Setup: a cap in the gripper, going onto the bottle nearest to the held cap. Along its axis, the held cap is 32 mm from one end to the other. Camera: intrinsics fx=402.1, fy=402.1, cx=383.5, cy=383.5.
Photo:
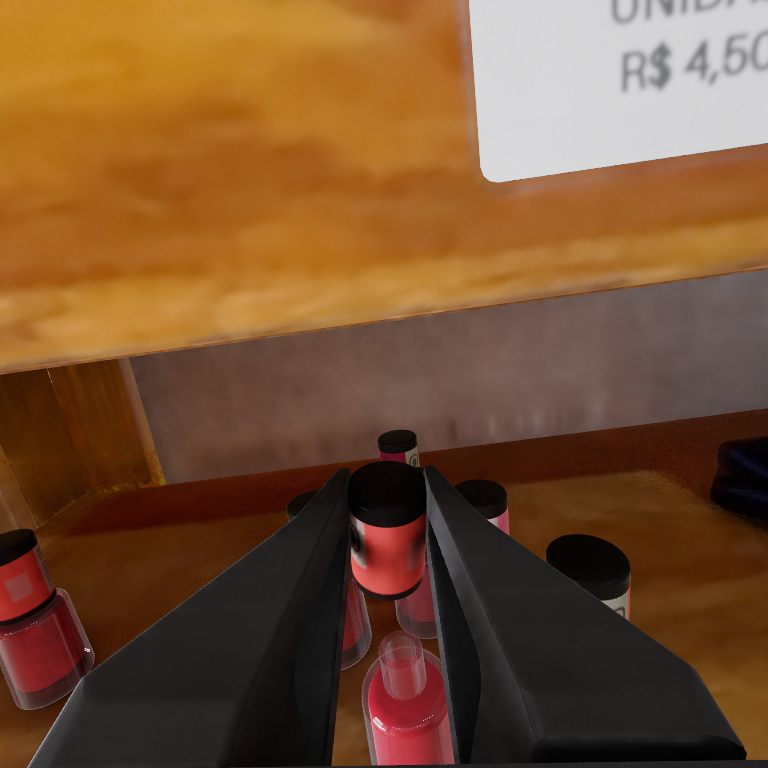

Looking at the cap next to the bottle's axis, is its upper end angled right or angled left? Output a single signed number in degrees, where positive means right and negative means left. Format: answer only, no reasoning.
6
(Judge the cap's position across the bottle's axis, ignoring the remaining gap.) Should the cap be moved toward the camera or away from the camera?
toward the camera
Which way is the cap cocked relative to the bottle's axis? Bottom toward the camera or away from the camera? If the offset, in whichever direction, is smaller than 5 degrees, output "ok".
away
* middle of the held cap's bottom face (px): [388, 568]
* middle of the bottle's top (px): [400, 648]
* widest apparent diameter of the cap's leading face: 72 px
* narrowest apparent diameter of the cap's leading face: 59 px
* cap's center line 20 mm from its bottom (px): [387, 516]
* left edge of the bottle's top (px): [378, 653]
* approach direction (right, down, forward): [0.13, 0.96, 0.25]
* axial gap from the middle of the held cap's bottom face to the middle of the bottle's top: 21.9 mm
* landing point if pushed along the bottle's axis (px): [397, 627]
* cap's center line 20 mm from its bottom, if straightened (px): [379, 509]
